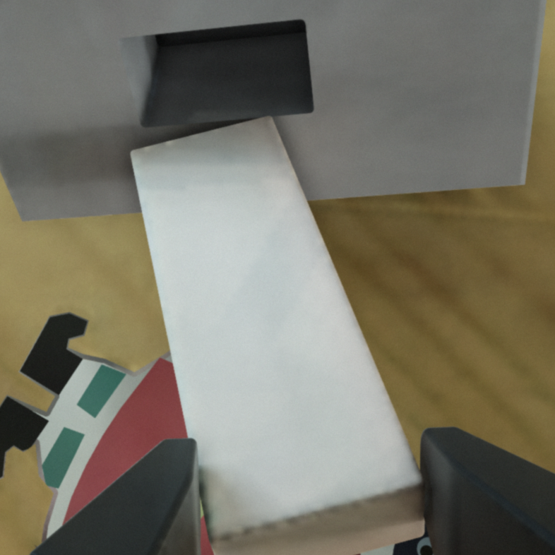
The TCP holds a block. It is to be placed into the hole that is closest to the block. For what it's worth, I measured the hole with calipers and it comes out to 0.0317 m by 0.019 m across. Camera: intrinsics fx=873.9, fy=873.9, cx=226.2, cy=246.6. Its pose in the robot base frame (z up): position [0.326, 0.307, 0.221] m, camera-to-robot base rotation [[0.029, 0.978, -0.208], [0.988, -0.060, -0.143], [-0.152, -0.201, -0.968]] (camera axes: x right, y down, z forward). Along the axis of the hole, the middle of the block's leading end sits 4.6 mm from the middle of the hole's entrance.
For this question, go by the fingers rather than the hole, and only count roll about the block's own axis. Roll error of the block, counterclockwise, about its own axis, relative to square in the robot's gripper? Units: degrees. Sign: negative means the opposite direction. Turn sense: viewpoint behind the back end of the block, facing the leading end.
+7.6
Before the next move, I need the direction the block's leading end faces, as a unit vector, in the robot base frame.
[-0.81, -0.26, -0.53]
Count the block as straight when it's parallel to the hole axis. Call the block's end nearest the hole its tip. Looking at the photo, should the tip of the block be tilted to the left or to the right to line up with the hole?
To the right.
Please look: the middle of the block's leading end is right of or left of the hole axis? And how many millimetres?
Left, 0.4 mm
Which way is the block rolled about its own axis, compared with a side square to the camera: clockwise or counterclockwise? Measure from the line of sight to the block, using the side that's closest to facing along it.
Clockwise
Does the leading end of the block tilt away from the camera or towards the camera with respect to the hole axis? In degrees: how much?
Away, 4.0°
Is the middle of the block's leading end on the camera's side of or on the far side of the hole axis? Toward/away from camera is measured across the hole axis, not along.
Far side
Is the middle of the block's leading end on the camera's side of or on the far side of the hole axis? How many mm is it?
Far side, 15.2 mm
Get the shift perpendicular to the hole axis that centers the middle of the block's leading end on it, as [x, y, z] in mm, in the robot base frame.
[-7.9, 4.1, 12.3]
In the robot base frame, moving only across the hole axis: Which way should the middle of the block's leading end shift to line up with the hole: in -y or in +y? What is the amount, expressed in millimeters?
+y, 4.1 mm
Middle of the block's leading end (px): [206, 160]
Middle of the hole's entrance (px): [218, 76]
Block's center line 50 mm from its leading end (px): [271, 372]
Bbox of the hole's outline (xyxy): [116, 18, 314, 128]
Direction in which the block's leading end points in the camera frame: [-0.20, -0.67, 0.71]
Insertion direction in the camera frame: [0.06, -0.71, 0.70]
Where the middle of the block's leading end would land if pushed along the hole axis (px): [208, 144]
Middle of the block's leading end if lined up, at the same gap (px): [216, 92]
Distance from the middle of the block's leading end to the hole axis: 15.2 mm
